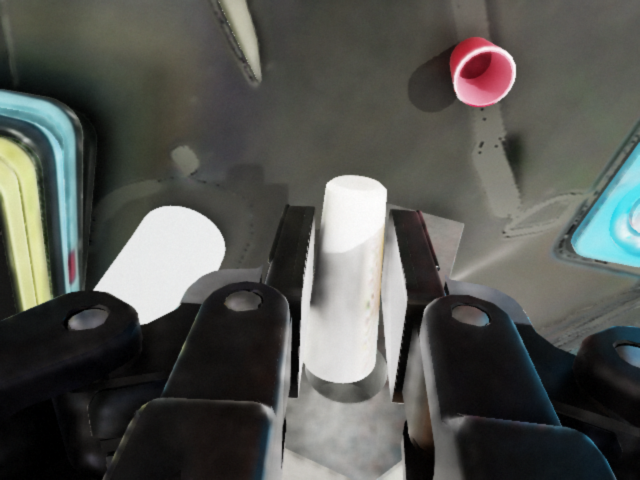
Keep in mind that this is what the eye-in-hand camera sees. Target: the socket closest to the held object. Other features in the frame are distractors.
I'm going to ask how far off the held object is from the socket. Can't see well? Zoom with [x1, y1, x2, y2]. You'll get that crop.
[170, 140, 490, 460]
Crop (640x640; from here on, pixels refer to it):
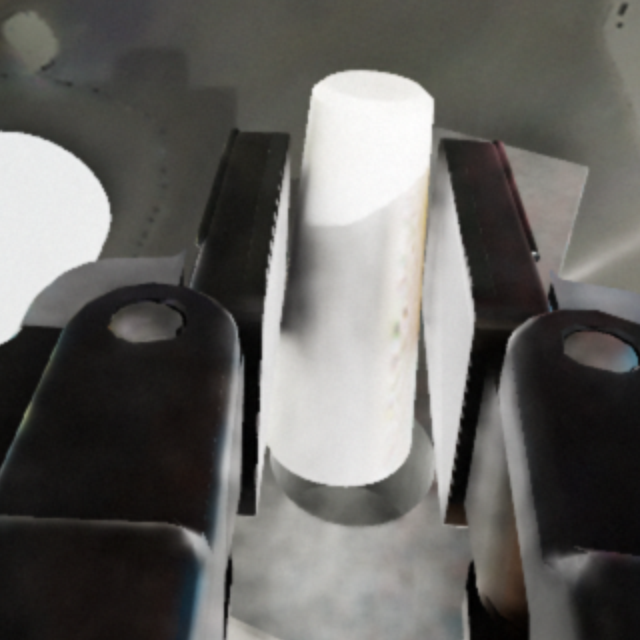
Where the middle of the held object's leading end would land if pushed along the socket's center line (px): [334, 467]
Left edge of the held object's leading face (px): [264, 427]
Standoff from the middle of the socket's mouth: 5.8 mm
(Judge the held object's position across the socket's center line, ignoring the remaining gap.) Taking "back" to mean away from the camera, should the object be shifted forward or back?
back
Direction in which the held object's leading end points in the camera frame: [-0.07, 0.90, 0.42]
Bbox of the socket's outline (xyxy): [270, 391, 434, 526]
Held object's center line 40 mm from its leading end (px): [369, 128]
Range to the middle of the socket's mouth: 12.3 cm
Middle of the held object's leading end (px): [337, 437]
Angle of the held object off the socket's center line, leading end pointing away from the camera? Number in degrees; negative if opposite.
-12
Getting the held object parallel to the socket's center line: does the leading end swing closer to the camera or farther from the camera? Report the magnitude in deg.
Farther, 12°
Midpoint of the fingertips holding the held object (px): [359, 217]
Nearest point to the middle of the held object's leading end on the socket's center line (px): [356, 424]
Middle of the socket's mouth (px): [352, 454]
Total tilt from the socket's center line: 12°
